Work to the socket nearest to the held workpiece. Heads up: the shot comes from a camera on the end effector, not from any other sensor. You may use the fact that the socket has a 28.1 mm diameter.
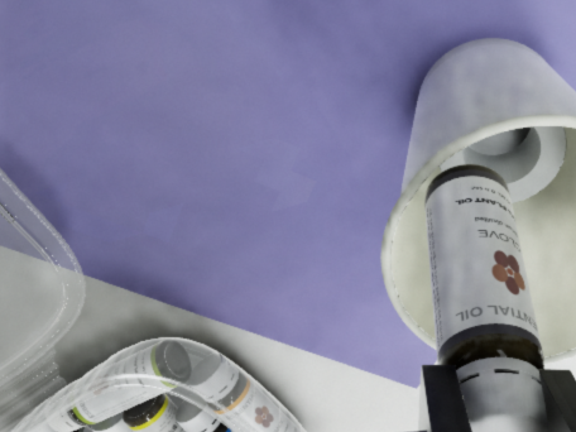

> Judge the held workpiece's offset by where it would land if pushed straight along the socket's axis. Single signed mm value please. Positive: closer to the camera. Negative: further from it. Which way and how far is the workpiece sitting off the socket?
20
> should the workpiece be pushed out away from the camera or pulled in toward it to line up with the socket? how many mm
pushed out away from the camera, 20 mm
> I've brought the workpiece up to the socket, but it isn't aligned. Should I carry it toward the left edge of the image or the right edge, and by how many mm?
The right edge, 14 mm
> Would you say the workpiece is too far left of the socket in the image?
Yes
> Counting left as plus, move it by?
-14 mm
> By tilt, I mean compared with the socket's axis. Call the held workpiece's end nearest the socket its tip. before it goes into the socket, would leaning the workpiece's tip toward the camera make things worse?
yes
